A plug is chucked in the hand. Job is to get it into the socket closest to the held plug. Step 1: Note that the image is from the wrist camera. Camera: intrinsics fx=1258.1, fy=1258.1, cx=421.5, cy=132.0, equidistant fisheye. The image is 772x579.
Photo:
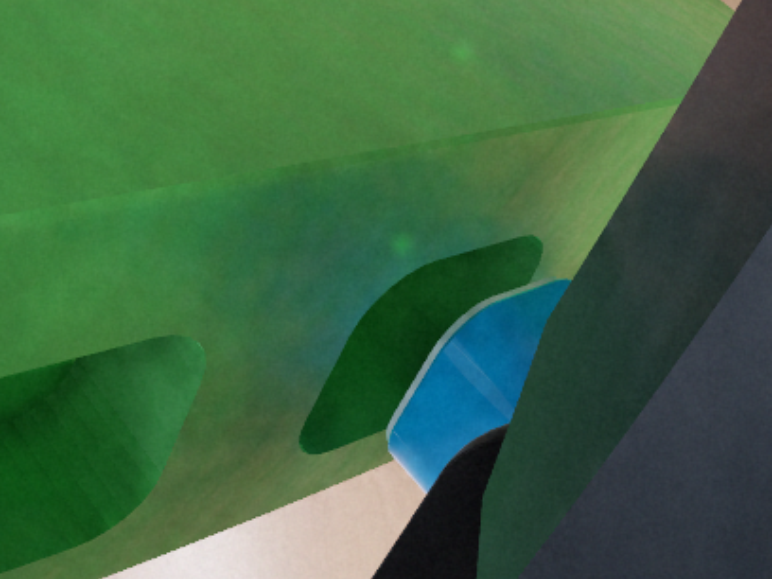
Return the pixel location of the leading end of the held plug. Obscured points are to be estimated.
[471, 355]

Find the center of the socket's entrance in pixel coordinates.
[424, 346]

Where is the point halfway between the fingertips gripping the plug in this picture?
[550, 429]

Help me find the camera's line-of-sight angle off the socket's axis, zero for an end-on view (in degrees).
68 degrees

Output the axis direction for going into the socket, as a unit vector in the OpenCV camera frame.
[-0.64, -0.60, 0.48]

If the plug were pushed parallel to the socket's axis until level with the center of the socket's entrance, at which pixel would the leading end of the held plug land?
[465, 349]

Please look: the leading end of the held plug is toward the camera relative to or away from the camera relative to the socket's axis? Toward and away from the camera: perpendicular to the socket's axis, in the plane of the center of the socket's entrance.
Away

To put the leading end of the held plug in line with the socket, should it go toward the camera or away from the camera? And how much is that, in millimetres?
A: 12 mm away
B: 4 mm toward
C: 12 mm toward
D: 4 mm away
C

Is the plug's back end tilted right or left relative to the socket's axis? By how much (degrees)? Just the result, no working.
Right, 1 degree

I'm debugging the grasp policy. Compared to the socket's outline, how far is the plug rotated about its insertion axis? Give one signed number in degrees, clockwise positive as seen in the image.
2°

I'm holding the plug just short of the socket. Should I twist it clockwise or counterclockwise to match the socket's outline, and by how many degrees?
Counterclockwise, 2 degrees.

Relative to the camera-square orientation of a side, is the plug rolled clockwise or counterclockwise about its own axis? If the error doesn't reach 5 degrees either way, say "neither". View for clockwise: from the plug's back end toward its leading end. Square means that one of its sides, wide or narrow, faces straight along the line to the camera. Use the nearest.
Counterclockwise

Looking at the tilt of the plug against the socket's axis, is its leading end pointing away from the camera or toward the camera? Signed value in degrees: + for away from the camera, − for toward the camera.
-1

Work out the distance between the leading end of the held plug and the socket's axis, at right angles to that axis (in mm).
12 mm

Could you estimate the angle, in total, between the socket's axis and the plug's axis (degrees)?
2 degrees
